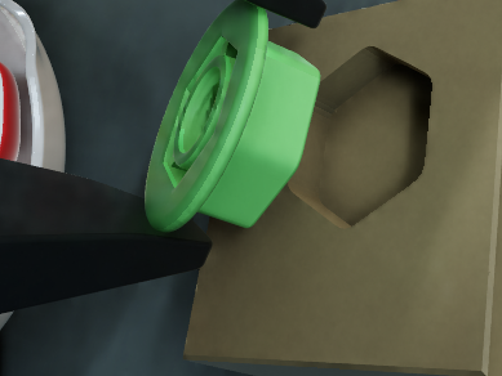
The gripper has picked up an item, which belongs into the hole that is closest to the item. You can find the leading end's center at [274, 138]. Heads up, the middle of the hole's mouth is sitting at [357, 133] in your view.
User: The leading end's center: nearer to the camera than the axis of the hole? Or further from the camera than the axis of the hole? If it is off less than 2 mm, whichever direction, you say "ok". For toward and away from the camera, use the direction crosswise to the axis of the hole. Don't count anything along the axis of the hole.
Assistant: Further
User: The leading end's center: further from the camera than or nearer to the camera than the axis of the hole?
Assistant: Further
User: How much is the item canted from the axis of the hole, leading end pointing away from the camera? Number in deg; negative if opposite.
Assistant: -22
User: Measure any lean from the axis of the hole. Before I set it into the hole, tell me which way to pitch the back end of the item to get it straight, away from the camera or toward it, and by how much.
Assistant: Toward the camera by 22°
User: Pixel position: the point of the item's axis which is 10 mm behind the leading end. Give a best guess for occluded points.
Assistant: [211, 113]
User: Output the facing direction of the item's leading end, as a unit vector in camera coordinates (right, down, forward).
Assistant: [0.85, 0.39, 0.36]
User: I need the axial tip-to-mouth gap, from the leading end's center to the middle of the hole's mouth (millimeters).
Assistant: 10.3 mm
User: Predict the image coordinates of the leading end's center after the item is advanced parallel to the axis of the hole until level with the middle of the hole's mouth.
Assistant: [320, 159]
